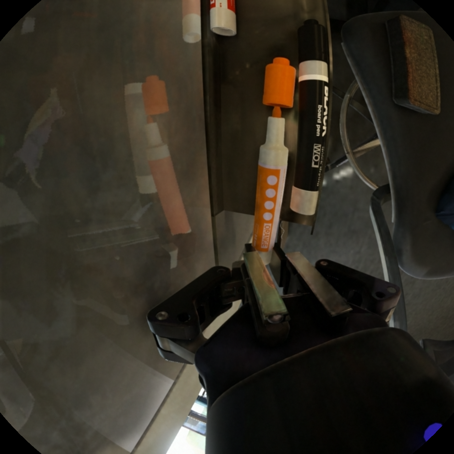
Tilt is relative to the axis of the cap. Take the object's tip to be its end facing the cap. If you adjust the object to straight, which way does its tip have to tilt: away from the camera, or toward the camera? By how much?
Away from the camera, 6 degrees
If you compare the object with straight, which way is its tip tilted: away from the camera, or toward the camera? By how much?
Toward the camera, 6 degrees
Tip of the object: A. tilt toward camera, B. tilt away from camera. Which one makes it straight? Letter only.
B
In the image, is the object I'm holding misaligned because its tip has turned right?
No
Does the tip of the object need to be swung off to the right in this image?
Yes.
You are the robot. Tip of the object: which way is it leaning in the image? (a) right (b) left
b
